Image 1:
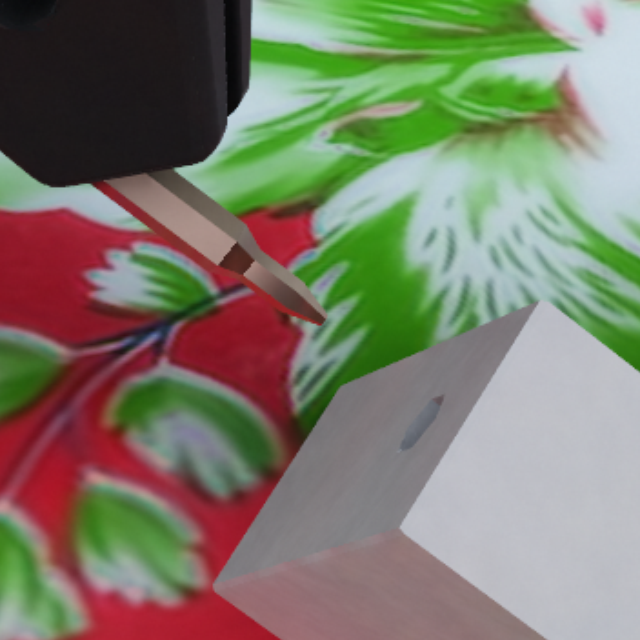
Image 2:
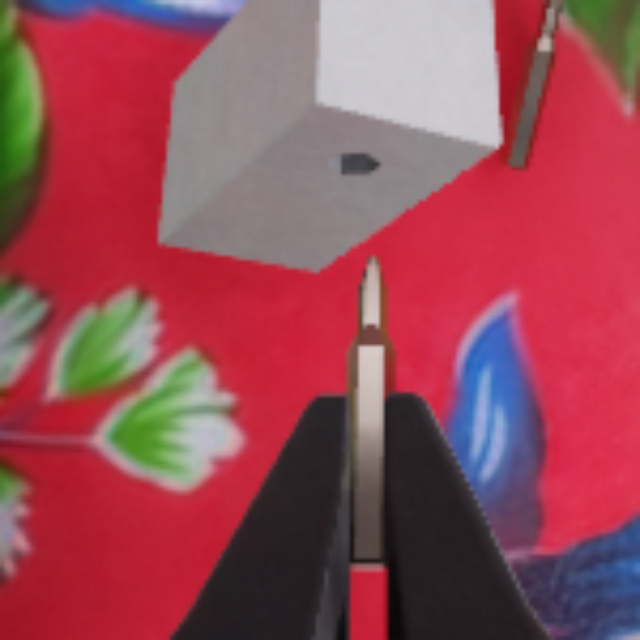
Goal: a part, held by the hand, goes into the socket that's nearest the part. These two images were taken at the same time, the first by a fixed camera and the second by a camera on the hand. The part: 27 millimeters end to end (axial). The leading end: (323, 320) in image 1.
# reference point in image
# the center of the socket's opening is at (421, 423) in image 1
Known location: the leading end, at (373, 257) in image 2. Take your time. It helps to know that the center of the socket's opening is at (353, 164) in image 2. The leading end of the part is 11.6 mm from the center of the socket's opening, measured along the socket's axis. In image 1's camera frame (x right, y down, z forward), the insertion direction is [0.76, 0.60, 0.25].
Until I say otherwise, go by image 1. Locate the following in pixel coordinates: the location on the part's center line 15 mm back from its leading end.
(161, 199)
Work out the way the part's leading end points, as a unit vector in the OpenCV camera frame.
[0.77, 0.60, 0.23]
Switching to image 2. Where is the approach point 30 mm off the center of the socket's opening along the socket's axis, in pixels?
(350, 468)
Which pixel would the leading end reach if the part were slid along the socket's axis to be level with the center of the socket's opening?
(373, 147)
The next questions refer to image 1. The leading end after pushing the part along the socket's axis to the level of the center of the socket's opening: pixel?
(445, 412)
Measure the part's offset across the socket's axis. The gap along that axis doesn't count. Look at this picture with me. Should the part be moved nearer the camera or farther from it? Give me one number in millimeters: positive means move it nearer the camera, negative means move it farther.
-4 mm
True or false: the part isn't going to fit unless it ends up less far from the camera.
False
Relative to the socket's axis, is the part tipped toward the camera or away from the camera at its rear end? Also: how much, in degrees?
Away, 1.4 degrees
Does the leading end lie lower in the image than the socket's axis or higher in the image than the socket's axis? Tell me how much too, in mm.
Higher, 2 mm
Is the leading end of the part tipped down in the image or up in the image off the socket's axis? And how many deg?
Up, 0.3 degrees
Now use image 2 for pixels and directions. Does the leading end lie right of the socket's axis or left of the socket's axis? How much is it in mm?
Right, 2 mm
